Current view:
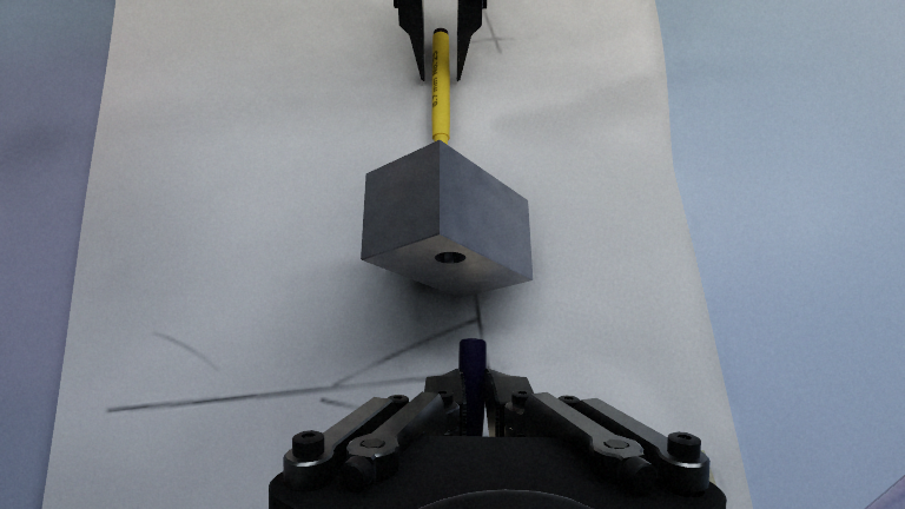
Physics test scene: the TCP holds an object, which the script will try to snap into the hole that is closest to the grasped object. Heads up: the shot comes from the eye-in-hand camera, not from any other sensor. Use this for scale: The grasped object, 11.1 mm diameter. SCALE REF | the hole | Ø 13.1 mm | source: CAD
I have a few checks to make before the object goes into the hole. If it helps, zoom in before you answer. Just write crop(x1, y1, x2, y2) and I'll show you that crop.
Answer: crop(380, 230, 630, 480)
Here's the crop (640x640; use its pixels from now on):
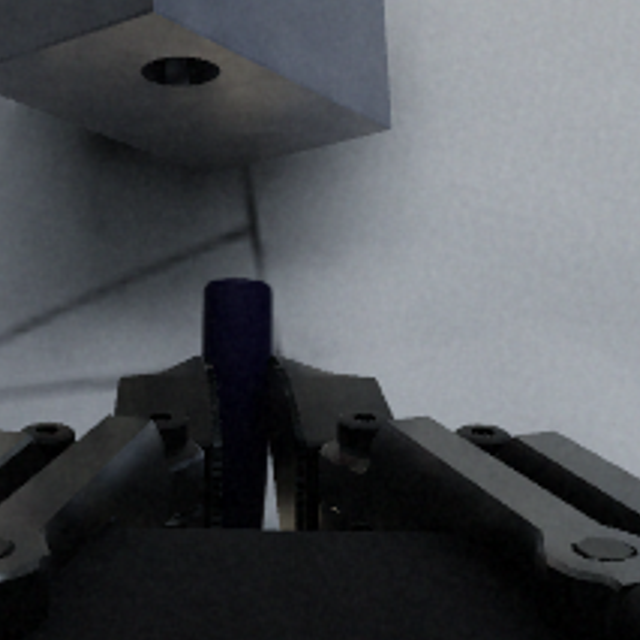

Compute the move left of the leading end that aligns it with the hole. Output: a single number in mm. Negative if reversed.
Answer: 8.8

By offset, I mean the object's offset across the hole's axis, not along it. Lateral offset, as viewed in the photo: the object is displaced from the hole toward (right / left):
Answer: Right

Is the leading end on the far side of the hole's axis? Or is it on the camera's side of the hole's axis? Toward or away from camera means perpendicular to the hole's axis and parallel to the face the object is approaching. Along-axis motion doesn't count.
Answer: Far side

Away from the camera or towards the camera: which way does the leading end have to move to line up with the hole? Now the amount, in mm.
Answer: 5.9 mm towards

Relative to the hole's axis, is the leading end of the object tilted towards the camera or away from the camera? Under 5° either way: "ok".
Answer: ok

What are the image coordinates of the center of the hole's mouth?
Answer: (180, 71)

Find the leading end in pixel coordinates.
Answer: (237, 285)

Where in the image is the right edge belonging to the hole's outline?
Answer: (220, 71)

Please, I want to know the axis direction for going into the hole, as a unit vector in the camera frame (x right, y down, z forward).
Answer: [-0.01, -0.93, 0.38]

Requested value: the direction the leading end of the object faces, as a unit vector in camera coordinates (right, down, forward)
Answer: [0.02, -0.93, 0.35]

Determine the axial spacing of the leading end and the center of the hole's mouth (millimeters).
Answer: 34.1

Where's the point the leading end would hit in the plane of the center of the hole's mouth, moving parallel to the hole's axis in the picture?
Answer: (234, 84)
